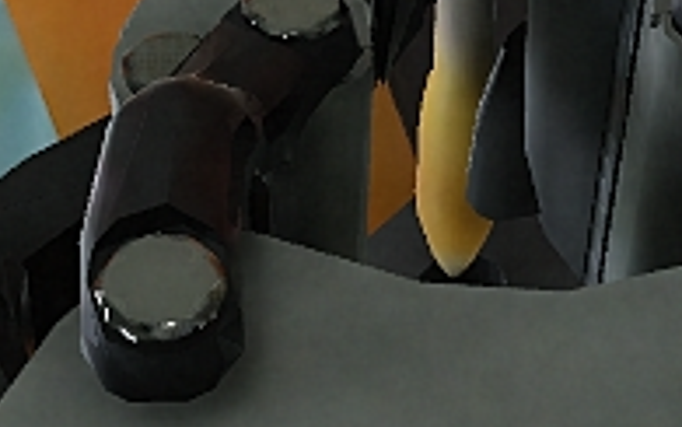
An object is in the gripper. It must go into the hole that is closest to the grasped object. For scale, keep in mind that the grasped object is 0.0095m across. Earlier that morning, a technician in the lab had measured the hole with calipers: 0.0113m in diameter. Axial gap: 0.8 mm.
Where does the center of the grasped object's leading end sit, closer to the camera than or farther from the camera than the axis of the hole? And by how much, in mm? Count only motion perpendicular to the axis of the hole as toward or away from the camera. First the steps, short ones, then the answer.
Leading end at (453, 277), hole at (459, 291)
Gap along the axis ≈ 0.8 mm
Pushed straight in, it lands at (454, 281)
Its miss has a component of 11.0 px farther from the camera
Scale that way ≈ 6.55 px/mm
Offset = 11.0 / 6.55 = 1.7 mm
So: 1.7 mm farther
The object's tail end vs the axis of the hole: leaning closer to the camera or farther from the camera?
farther
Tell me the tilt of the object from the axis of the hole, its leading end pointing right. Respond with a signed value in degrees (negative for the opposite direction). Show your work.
Leading end at (453, 277)
30 mm back along its center line: (464, 71)
If it were straight, that would be at (412, 100)
The difference has a component of 56.9 px right
At about 9.23 px/mm, that's 56.9 / 9.23 = 6.2 mm
Its tail end leans asin(6.2 / 30) = 12° that way, so its leading end points left
So: -12
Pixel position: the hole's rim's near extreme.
(468, 329)
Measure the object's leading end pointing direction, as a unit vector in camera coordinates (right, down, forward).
[-0.06, 0.83, 0.55]
